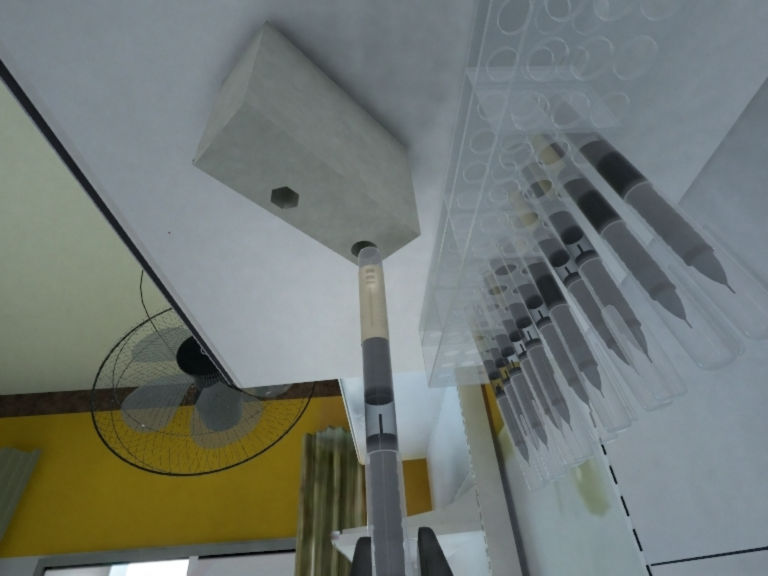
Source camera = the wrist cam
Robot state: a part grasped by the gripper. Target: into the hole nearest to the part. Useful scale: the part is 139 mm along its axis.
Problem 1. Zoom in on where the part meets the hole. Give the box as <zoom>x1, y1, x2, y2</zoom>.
<zoom>280, 160, 460, 340</zoom>
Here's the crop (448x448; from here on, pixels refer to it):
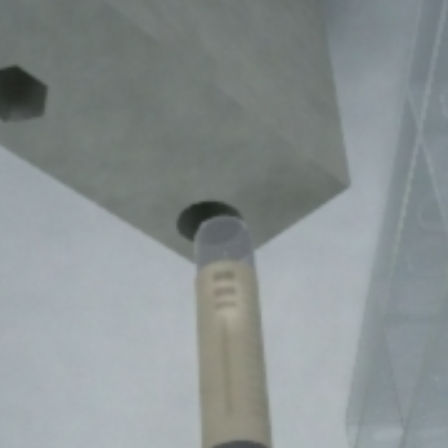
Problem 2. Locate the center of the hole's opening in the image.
(209, 224)
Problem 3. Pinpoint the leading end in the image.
(223, 229)
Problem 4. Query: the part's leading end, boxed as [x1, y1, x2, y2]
[196, 211, 249, 247]
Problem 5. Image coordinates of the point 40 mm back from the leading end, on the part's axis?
(236, 436)
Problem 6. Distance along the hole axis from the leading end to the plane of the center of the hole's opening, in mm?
9.0 mm
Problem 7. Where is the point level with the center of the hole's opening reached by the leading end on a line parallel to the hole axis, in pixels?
(220, 191)
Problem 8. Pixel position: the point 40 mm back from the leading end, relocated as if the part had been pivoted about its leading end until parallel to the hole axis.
(233, 436)
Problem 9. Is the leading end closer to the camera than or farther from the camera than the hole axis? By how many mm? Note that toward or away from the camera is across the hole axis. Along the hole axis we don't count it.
closer, 8.2 mm
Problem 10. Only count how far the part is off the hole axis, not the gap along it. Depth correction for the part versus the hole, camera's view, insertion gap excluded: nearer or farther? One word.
farther
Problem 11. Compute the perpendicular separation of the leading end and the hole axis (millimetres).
8.5 mm
